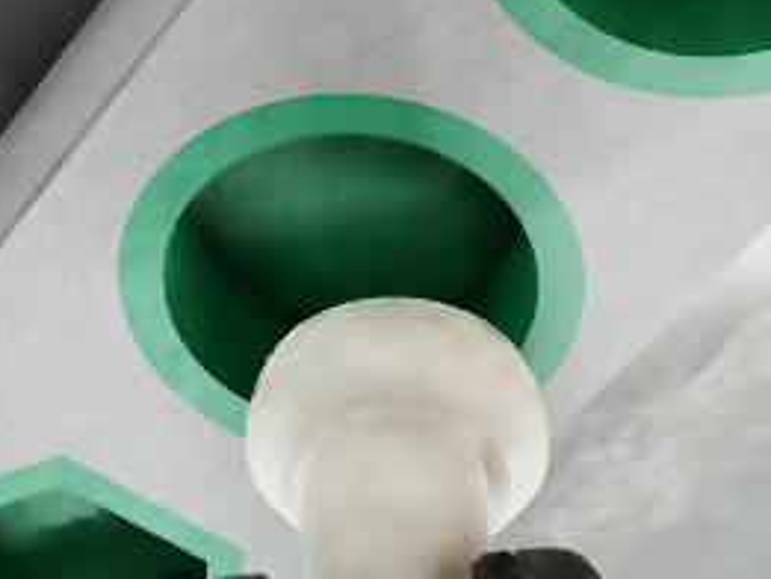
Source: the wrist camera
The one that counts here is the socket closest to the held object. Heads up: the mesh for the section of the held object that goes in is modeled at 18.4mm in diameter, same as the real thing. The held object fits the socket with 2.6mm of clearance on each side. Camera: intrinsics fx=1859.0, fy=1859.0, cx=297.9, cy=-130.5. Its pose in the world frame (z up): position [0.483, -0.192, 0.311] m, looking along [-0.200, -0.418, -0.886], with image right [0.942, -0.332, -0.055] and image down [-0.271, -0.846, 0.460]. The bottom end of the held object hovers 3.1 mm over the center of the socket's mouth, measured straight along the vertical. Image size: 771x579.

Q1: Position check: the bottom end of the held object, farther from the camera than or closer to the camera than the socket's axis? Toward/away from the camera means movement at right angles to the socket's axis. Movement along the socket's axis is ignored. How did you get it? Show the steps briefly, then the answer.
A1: Leading end at [396, 392], socket at [349, 287]
Gap along the axis ≈ 3.1 mm
Pushed straight in, it lands at [396, 357]
Its miss has a component of 68.1 px farther from the camera
Scale that way ≈ 12.18 px/mm
Offset = 68.1 / 12.18 = 5.6 mm
Answer: Farther
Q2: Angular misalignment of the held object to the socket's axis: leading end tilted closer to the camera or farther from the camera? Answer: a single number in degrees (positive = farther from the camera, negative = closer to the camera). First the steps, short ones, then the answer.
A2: If it were straight, the held object would be seen about 43° from end-on
It's seen about 47° from end-on
Its back end leans 47 - 43 = 4° farther from the camera, so its leading end points closer to the camera
Answer: -4
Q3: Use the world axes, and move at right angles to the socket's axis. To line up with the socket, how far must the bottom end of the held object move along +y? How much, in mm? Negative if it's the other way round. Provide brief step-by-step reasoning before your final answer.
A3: Move right ≈ -3.1 mm, along [0.94, -0.34, 0.00]
Move farther from the camera ≈ -5.6 mm, along [-0.34, -0.94, 0.00]
y: -3.1 × -0.34 + -5.6 × -0.94 = 6.3 mm
Answer: 6.3
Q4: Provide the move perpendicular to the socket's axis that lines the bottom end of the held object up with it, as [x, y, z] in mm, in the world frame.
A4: [-1.1, 6.3, 0.0]
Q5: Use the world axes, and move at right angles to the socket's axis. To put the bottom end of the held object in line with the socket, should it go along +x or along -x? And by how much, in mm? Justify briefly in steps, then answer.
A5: Move right ≈ -3.1 mm, along [0.94, -0.34, 0.00]
Move farther from the camera ≈ -5.6 mm, along [-0.34, -0.94, 0.00]
x: -3.1 × 0.94 + -5.6 × -0.34 = -1.0 mm
Answer: 1.0 mm -x
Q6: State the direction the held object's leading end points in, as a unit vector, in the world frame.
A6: [0.01, 0.07, -1.00]
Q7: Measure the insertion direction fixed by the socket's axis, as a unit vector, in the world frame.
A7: [0.00, 0.00, -1.00]
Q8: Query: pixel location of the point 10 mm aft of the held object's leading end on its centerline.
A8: [396, 523]
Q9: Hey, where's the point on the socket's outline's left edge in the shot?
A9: [162, 280]
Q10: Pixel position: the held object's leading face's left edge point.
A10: [255, 387]
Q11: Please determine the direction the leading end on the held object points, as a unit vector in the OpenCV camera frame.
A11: [0.04, -0.52, 0.85]
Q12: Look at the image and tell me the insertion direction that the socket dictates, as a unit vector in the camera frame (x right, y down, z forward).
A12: [0.06, -0.46, 0.89]
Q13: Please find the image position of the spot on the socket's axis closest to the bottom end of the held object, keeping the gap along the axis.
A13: [348, 321]
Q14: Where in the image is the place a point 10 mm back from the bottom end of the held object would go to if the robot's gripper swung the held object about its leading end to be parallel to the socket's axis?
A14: [395, 514]
